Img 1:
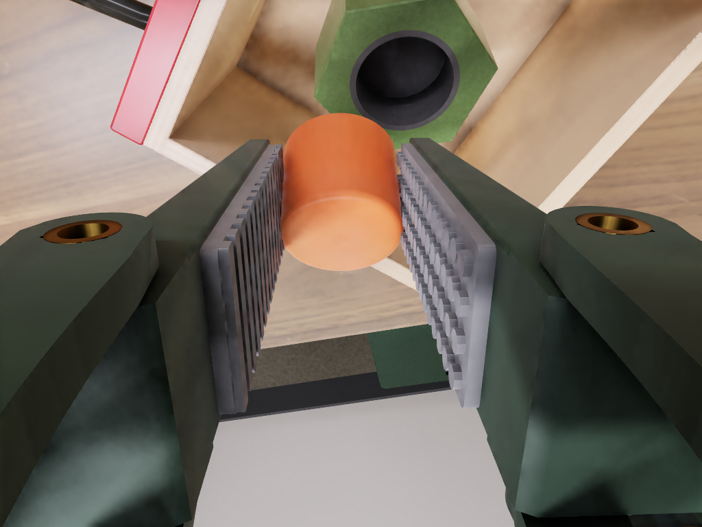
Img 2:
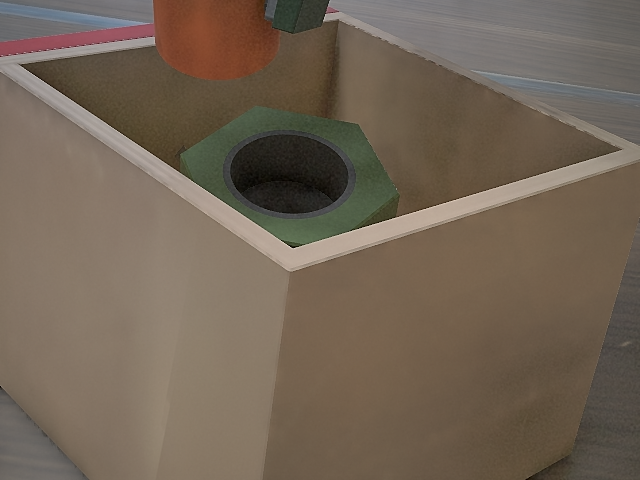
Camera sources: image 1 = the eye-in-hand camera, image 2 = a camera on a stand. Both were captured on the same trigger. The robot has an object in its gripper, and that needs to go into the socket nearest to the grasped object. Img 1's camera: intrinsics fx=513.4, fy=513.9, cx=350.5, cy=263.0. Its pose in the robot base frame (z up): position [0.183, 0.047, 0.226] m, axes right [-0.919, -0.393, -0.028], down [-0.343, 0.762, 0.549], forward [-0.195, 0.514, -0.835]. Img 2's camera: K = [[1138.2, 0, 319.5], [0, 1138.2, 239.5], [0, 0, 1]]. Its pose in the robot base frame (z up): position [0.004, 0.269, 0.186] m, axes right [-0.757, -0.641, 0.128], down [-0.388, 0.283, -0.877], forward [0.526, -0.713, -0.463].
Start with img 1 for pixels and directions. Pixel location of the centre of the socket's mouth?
(404, 84)
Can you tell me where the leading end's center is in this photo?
(339, 157)
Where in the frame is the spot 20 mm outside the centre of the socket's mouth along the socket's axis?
(411, 126)
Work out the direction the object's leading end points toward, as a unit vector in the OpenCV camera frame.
[-0.03, -0.81, 0.58]
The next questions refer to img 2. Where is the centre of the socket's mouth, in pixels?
(289, 172)
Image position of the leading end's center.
(217, 39)
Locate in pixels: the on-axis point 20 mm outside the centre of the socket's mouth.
(295, 106)
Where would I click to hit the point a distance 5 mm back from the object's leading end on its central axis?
(217, 21)
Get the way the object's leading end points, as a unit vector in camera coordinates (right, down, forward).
[-0.07, 0.65, 0.75]
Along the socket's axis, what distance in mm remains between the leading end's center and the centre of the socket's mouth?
32.3 mm
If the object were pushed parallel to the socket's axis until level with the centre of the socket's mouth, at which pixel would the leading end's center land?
(214, 151)
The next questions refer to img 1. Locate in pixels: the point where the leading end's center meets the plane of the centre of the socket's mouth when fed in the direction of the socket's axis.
(338, 86)
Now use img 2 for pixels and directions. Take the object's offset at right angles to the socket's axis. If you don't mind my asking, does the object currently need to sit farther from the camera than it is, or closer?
closer
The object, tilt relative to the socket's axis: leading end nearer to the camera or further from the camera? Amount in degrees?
Further, 4.0 degrees
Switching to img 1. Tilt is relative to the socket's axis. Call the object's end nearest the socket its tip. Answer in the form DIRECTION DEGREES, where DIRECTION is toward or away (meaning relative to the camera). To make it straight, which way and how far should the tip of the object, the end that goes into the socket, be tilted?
away 4.2
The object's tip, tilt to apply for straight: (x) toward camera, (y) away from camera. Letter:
y
